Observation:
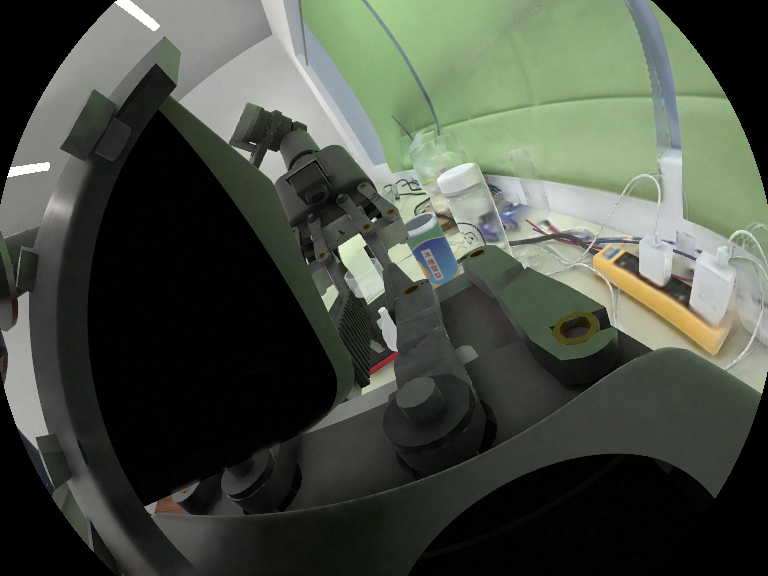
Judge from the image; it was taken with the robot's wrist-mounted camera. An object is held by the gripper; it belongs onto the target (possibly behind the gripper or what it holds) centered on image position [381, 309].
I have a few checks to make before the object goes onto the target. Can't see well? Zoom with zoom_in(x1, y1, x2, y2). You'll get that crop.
zoom_in(320, 230, 420, 330)
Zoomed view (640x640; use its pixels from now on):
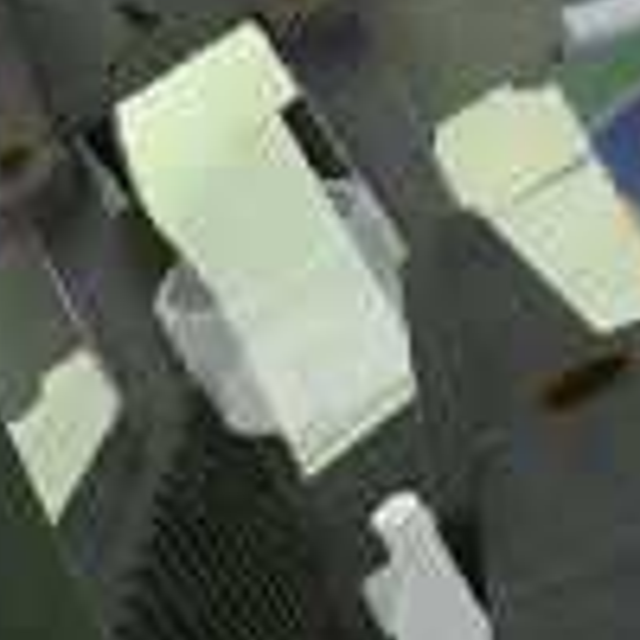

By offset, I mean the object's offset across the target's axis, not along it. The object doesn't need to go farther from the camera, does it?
Yes, it does.

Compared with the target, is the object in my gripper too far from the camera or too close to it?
It's too close to the camera.

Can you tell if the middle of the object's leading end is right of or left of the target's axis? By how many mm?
right, 2 mm

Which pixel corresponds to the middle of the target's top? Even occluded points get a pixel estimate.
[395, 509]

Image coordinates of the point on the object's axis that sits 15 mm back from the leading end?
[271, 266]

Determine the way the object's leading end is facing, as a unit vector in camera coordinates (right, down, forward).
[0.43, 0.78, 0.46]

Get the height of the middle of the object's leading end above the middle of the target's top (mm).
13 mm

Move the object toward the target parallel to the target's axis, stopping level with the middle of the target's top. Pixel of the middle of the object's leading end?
[434, 526]
